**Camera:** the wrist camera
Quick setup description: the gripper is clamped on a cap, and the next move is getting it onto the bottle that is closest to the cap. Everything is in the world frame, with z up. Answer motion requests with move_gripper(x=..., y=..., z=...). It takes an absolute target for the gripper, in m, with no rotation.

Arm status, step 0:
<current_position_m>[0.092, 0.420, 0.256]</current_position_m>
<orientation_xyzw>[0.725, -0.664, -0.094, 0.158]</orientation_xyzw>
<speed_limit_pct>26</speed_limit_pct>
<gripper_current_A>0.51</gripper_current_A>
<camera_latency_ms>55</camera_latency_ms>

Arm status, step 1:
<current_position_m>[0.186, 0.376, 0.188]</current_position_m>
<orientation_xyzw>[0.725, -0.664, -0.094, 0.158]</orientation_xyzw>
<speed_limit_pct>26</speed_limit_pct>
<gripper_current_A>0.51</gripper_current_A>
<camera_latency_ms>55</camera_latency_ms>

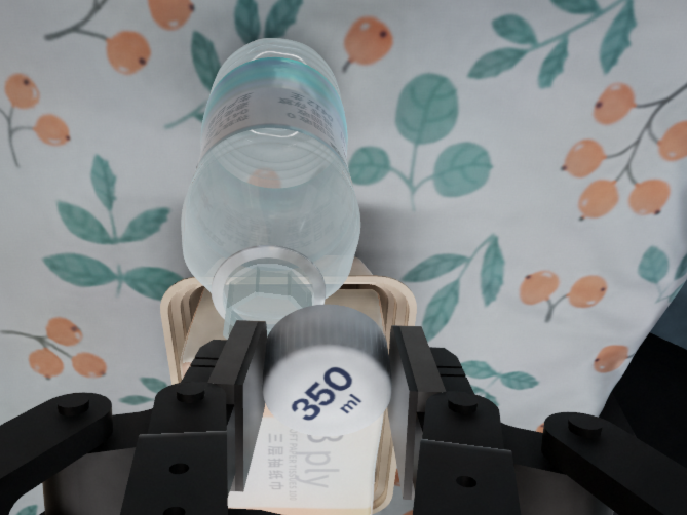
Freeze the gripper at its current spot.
move_gripper(x=0.186, y=0.376, z=0.188)
